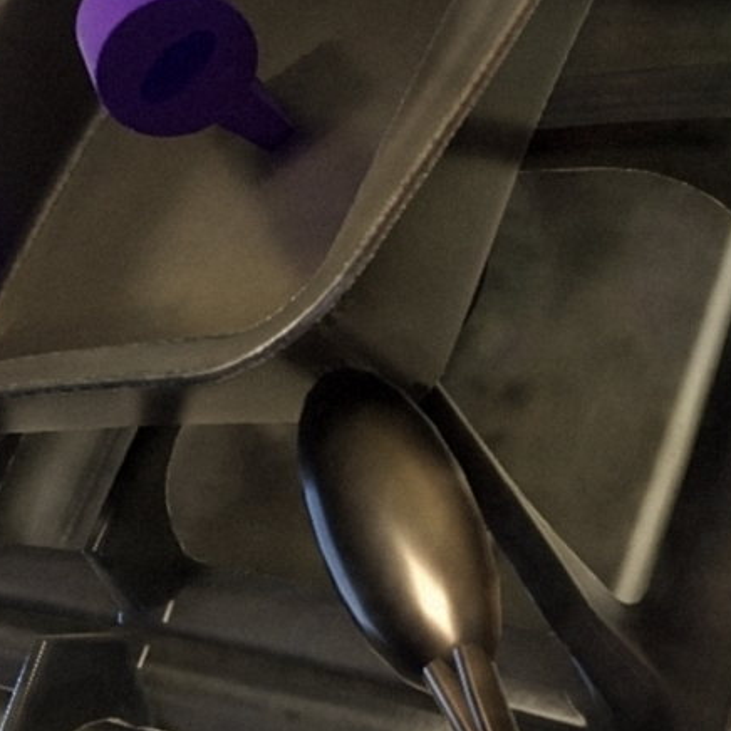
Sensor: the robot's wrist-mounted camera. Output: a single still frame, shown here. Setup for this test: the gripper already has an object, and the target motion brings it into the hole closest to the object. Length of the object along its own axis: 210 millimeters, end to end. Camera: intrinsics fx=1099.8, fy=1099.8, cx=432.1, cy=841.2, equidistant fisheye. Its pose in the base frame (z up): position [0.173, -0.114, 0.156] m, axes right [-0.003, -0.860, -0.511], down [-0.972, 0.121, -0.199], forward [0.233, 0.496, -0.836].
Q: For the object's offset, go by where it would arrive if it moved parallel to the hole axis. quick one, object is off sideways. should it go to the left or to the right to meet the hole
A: to the right
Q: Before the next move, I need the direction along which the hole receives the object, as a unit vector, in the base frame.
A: [0.91, 0.41, 0.00]
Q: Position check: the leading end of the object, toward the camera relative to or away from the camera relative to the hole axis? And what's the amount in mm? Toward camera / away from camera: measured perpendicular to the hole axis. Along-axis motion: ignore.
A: away, 0.2 mm
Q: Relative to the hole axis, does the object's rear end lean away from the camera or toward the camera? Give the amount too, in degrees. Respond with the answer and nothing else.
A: 0°
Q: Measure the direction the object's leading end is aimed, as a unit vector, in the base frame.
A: [0.91, 0.40, -0.01]
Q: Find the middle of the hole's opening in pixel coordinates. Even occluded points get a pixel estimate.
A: x=177, y=67
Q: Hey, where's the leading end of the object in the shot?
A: x=322, y=377
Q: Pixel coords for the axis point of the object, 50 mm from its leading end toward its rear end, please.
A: x=446, y=632
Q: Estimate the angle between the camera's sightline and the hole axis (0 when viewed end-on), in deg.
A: 23°
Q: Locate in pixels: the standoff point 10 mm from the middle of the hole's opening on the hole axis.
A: x=186, y=82
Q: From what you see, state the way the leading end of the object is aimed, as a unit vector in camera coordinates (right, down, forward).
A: [-0.35, -0.84, 0.42]
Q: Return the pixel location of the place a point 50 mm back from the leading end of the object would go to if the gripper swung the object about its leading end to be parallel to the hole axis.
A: x=448, y=633
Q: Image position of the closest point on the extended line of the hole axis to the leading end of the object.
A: x=341, y=366
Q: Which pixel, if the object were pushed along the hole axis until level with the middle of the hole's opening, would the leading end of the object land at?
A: x=165, y=74
